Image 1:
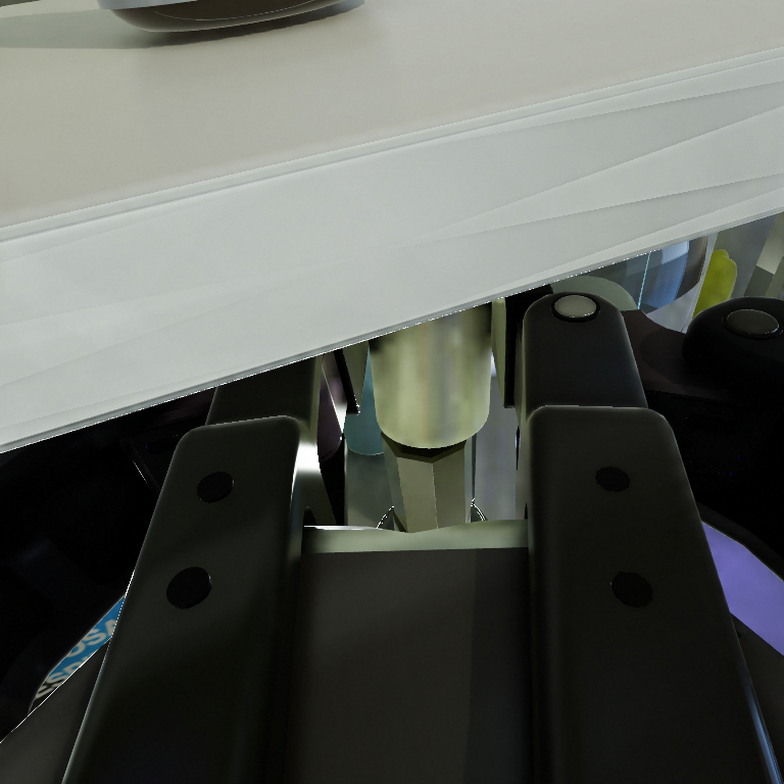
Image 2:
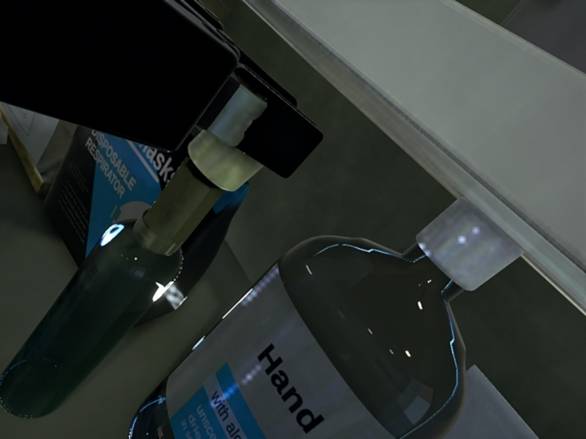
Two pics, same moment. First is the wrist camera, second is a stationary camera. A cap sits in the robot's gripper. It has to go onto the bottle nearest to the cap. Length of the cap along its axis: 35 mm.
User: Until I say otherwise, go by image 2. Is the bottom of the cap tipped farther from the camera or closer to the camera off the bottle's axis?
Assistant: closer

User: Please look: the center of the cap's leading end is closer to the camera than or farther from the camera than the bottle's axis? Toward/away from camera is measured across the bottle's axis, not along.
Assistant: closer
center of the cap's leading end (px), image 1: [432, 414]
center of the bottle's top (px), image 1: [425, 428]
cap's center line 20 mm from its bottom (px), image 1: [427, 334]
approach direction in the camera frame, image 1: [0.11, 0.73, 0.67]
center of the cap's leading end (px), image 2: [211, 168]
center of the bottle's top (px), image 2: [205, 173]
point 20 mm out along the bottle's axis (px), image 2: [233, 135]
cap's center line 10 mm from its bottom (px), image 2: [229, 151]
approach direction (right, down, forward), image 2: [-0.64, 0.69, 0.34]
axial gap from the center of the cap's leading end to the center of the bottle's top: 4.1 mm
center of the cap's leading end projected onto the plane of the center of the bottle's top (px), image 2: [206, 176]
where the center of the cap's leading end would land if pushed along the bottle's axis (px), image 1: [433, 427]
